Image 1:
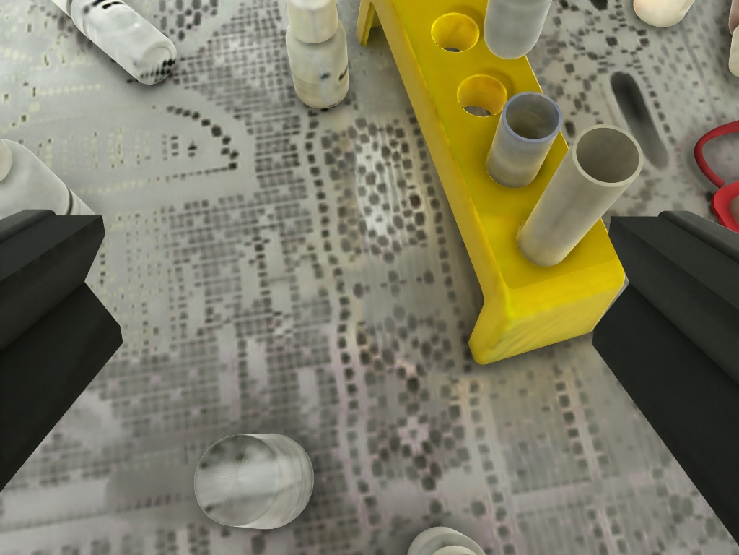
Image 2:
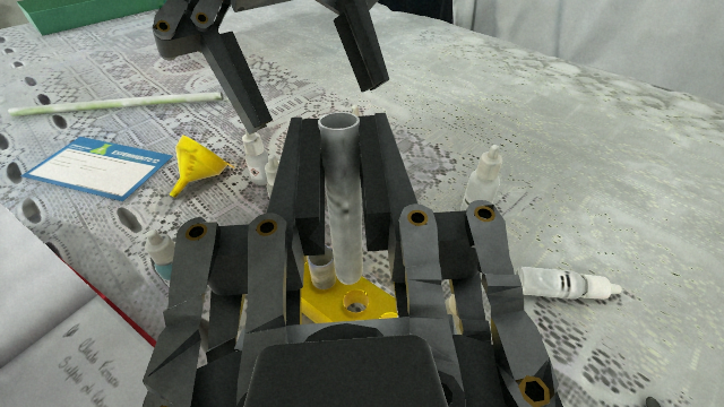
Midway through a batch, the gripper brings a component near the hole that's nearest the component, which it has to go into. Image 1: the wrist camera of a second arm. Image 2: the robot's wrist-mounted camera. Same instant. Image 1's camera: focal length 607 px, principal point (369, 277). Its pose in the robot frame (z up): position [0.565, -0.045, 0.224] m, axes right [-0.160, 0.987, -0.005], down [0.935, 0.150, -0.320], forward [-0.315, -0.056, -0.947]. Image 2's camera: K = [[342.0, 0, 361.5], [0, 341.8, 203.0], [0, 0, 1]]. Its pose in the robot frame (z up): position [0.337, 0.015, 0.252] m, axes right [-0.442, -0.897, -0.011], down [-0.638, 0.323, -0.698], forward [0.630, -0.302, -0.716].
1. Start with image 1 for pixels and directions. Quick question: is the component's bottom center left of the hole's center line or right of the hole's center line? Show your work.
Bottom at (508, 41), hole at (482, 95)
Gap along the axis ≈ 28.2 mm
Pushed straight in, it lands at (490, 99)
Its miss has a component of 9.5 px right
Scale that way ≈ 2.99 px/mm
Offset = 9.5 / 2.99 = 3.2 mm
Answer: Right
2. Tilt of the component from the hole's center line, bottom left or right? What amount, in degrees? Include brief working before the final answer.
Bottom at (508, 41)
10 mm back along its center line: (514, 20)
If it were straight, that would be at (516, 16)
The difference has a component of 1.1 px left
At about 3.65 px/mm, that's 1.1 / 3.65 = 0.3 mm
Its top leans asin(0.3 / 10) = 2° that way, so its bottom points right
Answer: Right, 2°
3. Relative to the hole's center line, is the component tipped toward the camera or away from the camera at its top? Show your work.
Bottom at (508, 41)
10 mm back along its center line: (514, 20)
If it were straight, that would be at (516, 16)
The difference has a component of 3.7 px toward the camera
At about 2.93 px/mm, that's 3.7 / 2.93 = 1.3 mm
Its top leans asin(1.3 / 10) = 7° that way, so its bottom points away from the camera
Answer: Toward
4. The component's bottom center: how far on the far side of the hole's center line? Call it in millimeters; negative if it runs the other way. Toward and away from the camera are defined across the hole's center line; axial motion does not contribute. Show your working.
Image 1: bottom at (508, 41), hole at (482, 95)
Image 2: bottom at (349, 277), hole at (356, 300)
Let g be the gap along the axis, d the offset away from image 1's camera, and s the offset to the right in image 1
s ≈ 3.2 mm
In image 1 it looks 16.2 mm out along the axis: 0.59 g + 0.8 d - 0.01 s = 16.2
In image 2 it looks 13.4 mm out along the axis: 0.48 g - 0.85 d - 0.23 s = 13.4
Solving: g = 28.4 mm, d = -0.6 mm
Answer: -0.6
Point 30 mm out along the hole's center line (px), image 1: (499, 32)
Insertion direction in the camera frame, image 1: [0.01, 0.32, 0.95]
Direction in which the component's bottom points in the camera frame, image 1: [0.07, 0.21, 0.97]
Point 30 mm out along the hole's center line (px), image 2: (354, 275)
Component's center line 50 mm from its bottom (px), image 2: (344, 211)
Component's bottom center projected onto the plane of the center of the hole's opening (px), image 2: (351, 301)
